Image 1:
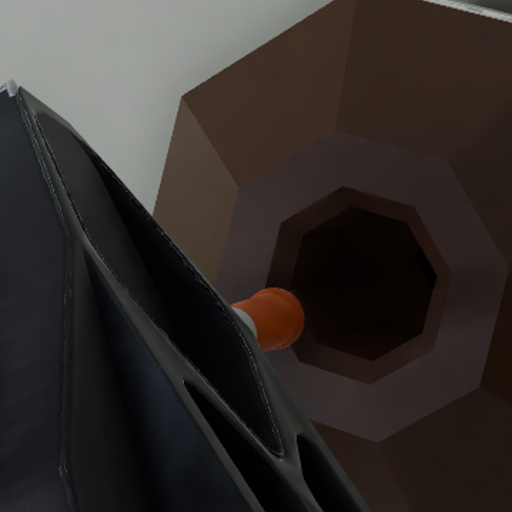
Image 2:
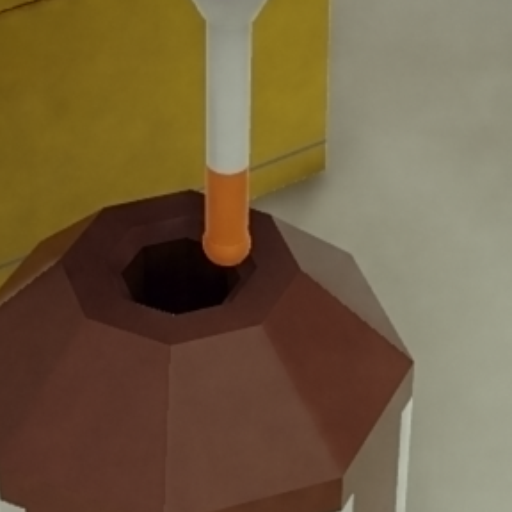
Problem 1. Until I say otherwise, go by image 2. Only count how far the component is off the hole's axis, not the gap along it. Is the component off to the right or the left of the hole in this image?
The right

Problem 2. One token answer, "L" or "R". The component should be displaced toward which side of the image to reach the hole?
L

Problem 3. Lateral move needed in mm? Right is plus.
-4.5 mm

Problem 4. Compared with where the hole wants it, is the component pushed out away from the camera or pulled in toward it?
Pulled in

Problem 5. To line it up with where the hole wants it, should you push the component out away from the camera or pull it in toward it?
Push out

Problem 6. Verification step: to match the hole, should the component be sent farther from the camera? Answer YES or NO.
YES
